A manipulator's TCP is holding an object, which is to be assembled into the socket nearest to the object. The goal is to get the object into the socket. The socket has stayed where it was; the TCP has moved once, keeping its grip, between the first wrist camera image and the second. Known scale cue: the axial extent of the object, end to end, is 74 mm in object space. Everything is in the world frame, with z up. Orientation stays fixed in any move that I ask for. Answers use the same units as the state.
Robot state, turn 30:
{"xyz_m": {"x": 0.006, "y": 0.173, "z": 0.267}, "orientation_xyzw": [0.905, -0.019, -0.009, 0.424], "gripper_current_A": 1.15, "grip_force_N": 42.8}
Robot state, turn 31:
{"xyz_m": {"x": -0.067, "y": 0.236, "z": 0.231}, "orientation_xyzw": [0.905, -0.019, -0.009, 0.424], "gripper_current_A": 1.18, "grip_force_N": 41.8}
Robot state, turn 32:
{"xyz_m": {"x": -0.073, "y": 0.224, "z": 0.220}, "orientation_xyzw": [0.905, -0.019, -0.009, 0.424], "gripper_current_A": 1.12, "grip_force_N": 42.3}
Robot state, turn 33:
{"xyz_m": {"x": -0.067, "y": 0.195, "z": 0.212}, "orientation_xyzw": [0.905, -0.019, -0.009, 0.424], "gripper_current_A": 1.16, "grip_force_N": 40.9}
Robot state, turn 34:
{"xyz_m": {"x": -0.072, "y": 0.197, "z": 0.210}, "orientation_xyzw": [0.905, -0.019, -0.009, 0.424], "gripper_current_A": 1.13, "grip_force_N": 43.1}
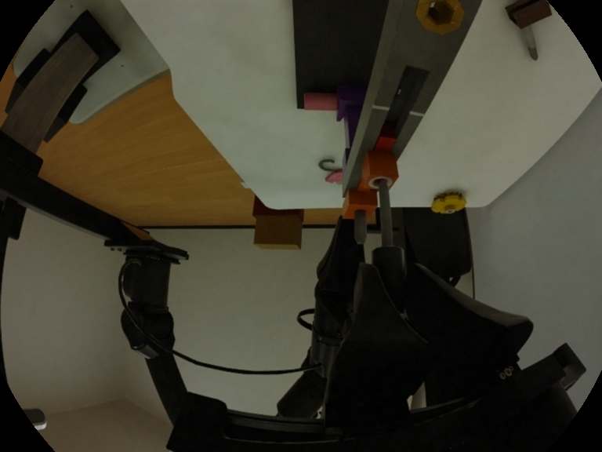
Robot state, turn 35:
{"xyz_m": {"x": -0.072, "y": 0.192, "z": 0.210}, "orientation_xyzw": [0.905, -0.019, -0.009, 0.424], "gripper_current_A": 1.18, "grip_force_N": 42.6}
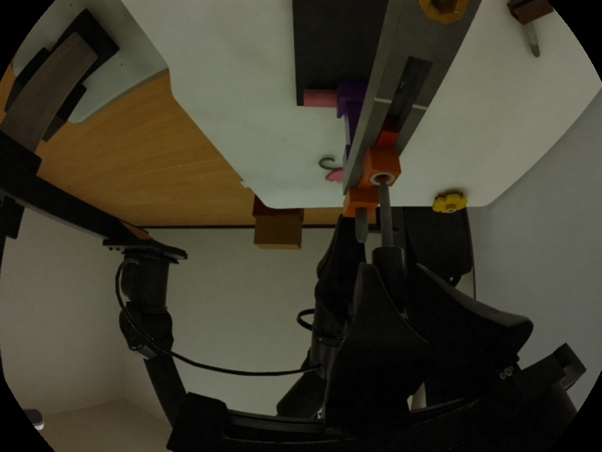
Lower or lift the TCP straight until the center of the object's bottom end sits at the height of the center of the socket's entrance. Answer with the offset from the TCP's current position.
{"x": 0.000, "y": 0.000, "z": -0.002}
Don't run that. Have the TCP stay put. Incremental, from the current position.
{"x": 0.000, "y": 0.000, "z": 0.000}
